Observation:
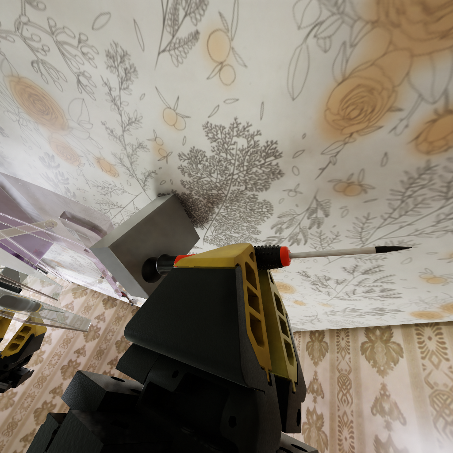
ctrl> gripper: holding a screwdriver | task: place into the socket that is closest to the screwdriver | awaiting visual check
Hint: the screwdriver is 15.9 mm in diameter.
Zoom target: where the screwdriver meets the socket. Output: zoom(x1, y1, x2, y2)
zoom(110, 230, 210, 330)
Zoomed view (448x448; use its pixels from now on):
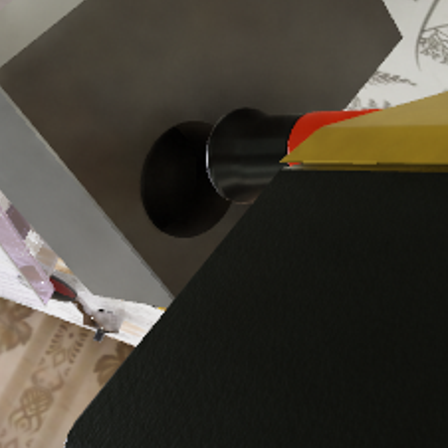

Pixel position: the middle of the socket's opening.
[191, 178]

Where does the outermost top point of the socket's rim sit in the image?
[197, 120]

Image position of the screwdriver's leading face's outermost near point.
[201, 153]

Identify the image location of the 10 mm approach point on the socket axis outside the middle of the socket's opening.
[230, 180]

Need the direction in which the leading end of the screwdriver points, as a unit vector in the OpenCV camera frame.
[-0.85, 0.14, 0.50]

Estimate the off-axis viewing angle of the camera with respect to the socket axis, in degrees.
37

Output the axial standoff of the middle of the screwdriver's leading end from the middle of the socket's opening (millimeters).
8.4

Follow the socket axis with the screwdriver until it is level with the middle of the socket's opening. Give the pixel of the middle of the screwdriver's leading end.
[207, 154]

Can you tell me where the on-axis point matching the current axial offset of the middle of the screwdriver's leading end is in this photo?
[223, 180]

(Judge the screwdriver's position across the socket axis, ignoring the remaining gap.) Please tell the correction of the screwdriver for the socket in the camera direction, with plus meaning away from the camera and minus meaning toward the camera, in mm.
-2.6 mm

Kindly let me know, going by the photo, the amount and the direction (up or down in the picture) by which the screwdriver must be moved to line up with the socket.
Down, 4.1 mm
